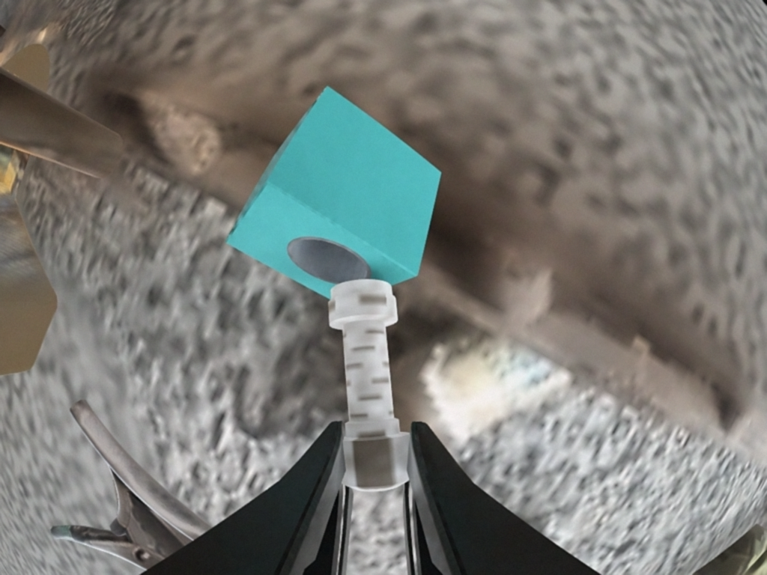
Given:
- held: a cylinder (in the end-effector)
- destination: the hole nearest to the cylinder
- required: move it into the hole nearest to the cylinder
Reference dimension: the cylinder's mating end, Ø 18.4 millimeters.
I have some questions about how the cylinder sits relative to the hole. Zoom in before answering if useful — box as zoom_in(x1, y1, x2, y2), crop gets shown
zoom_in(160, 150, 550, 540)
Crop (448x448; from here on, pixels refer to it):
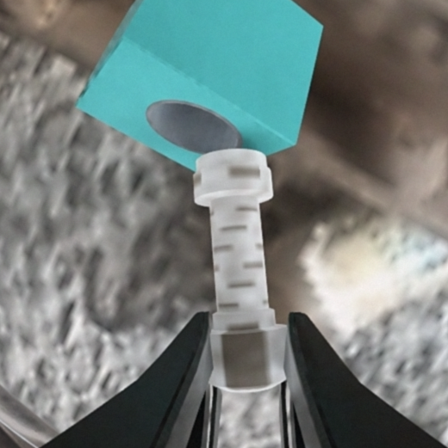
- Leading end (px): [230, 158]
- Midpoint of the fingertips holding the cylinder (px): [247, 335]
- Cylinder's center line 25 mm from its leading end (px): [238, 262]
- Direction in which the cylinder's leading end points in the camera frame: [-0.09, -0.95, 0.31]
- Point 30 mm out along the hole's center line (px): [153, 242]
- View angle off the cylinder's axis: 72 degrees
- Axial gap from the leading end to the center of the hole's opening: 5 mm
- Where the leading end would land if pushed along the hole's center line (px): [236, 141]

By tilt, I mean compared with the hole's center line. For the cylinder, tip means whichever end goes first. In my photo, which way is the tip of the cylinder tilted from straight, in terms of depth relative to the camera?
Toward the camera

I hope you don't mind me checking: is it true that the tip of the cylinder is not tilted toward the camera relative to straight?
No

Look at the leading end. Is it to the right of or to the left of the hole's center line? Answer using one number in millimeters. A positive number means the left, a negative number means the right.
-11

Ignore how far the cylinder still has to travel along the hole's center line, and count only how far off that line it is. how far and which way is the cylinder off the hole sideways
11 mm right

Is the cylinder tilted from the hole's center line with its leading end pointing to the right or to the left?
Left
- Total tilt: 21 degrees
